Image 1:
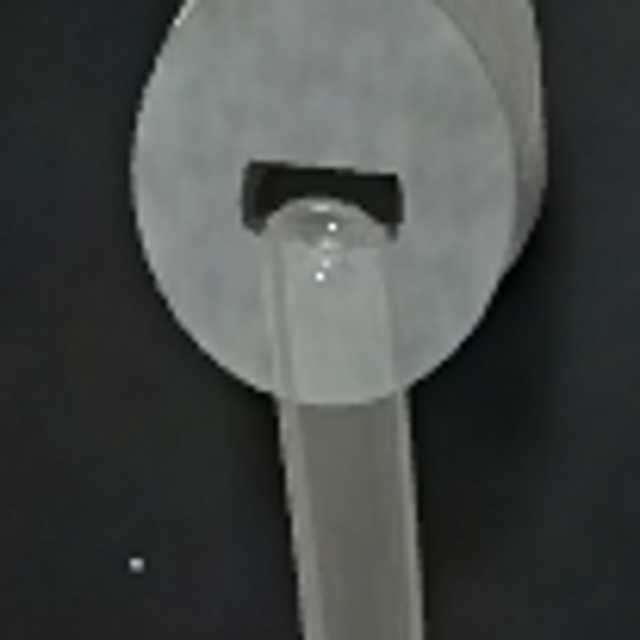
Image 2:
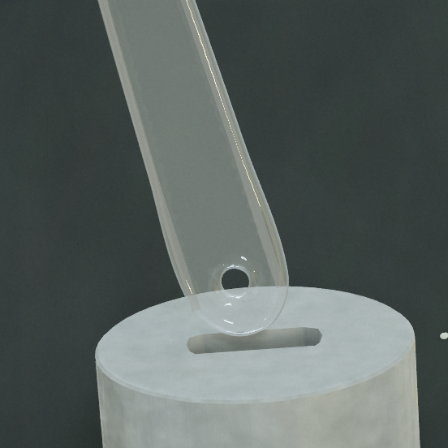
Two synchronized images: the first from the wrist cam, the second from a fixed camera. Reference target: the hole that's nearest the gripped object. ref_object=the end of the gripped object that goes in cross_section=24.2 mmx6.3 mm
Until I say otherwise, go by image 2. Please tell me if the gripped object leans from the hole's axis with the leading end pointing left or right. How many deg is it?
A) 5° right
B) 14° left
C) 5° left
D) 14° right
D

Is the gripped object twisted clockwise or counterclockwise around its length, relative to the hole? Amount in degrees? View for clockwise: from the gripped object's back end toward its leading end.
Clockwise, 5°

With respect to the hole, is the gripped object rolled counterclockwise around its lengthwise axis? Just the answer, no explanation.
No

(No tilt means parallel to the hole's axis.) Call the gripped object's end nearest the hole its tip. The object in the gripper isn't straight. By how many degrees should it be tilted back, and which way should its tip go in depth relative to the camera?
5°, tip away from the camera

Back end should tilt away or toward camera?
toward
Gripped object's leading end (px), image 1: (320, 209)
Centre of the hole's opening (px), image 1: (320, 205)
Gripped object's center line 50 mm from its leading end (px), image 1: (340, 391)
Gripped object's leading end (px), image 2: (253, 334)
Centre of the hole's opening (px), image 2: (254, 340)
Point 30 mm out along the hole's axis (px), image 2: (245, 209)
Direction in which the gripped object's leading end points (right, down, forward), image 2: [0.31, 0.92, 0.23]
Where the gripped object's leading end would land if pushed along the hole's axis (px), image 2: (253, 340)
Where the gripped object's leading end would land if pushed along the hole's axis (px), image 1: (321, 205)
